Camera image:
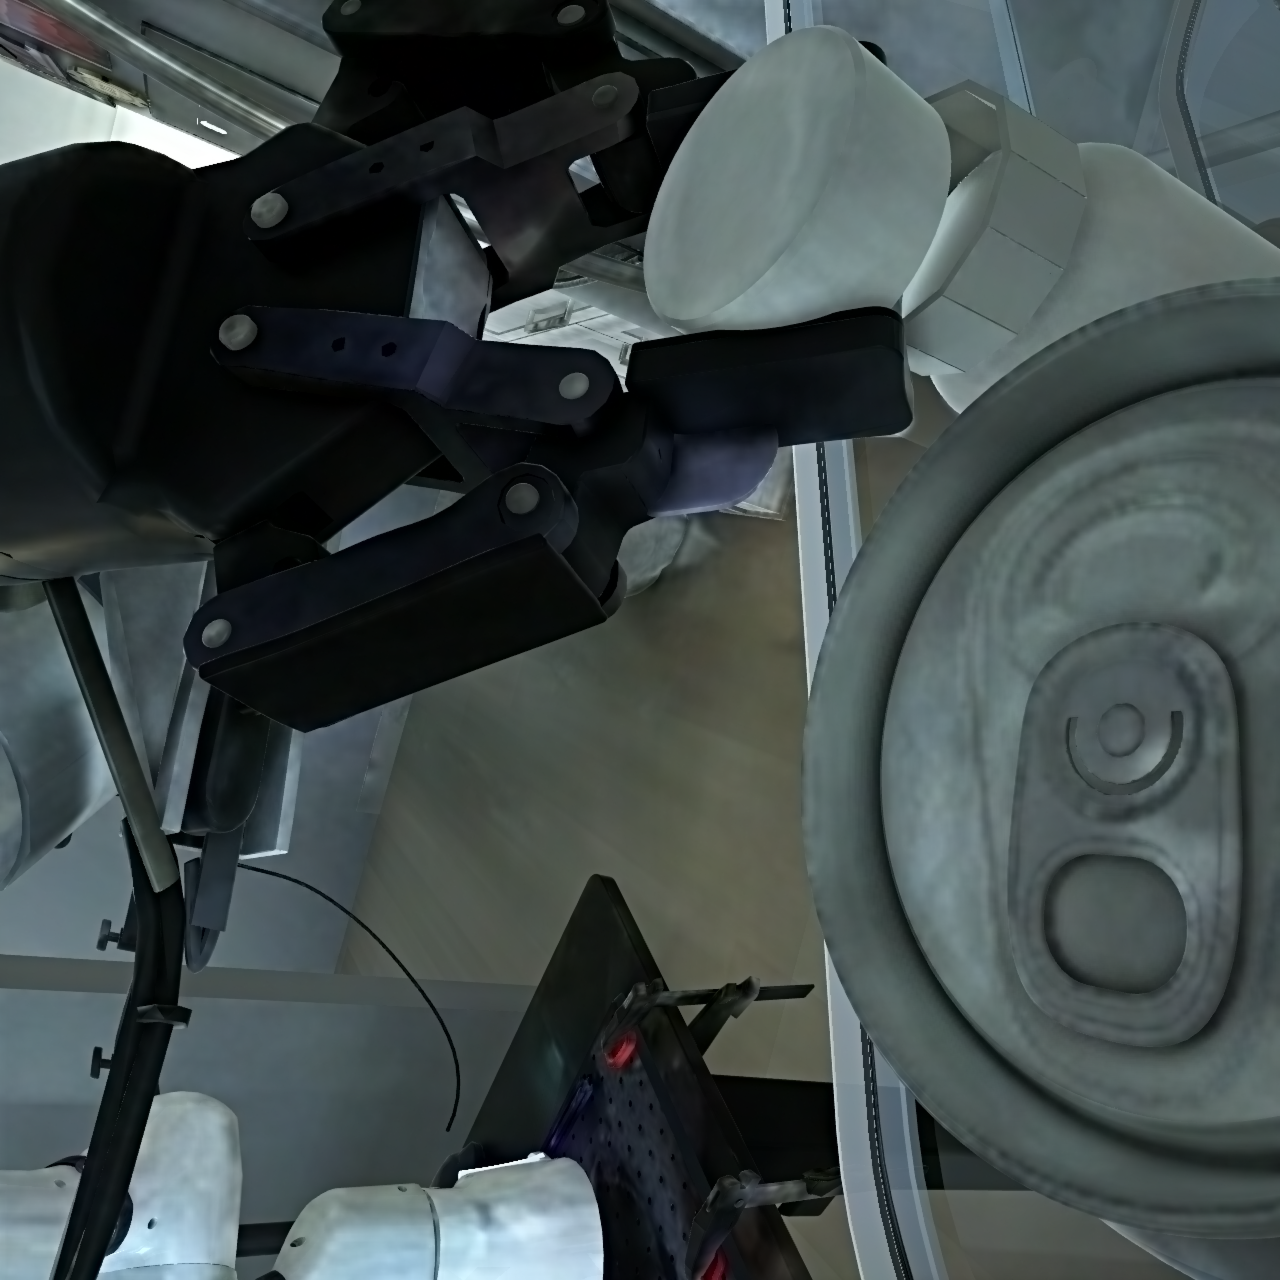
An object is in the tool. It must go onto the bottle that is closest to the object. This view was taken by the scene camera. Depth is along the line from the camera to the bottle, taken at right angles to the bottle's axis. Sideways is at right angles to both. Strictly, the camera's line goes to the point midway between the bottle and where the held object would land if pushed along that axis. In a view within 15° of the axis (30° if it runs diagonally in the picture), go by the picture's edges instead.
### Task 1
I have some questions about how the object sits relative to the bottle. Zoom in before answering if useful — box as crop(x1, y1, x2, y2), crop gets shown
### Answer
crop(680, 0, 1230, 550)
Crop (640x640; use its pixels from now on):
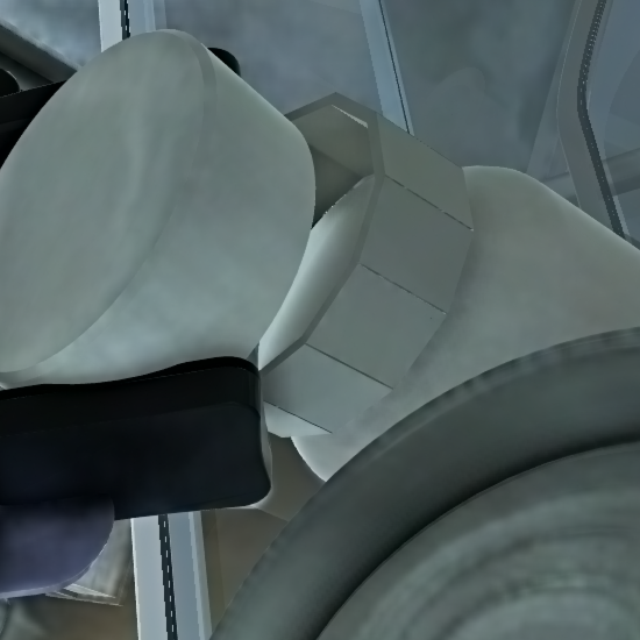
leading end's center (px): (171, 281)
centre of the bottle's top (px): (262, 250)
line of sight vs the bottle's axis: 58 degrees
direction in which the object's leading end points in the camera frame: [0.78, 0.26, 0.57]
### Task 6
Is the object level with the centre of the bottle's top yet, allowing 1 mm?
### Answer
no
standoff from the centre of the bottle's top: 7.0 mm
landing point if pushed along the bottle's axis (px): (212, 303)
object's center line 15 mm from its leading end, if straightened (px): (76, 232)
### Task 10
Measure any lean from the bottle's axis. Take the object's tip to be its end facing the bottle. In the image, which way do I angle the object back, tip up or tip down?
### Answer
Tip up
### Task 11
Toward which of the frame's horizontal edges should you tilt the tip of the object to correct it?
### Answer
Toward the top edge
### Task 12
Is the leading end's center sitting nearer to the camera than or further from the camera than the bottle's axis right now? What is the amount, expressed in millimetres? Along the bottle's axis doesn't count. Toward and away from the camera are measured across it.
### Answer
further, 4.4 mm
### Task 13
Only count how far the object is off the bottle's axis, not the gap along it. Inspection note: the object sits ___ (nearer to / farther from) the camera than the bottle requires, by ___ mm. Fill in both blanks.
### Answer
Farther from, 4.4 mm
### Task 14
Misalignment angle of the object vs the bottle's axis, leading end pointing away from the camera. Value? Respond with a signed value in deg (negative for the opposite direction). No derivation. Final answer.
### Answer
5
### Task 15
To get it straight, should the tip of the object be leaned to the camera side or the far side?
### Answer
Lean it 5° to the camera side.
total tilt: 8 degrees
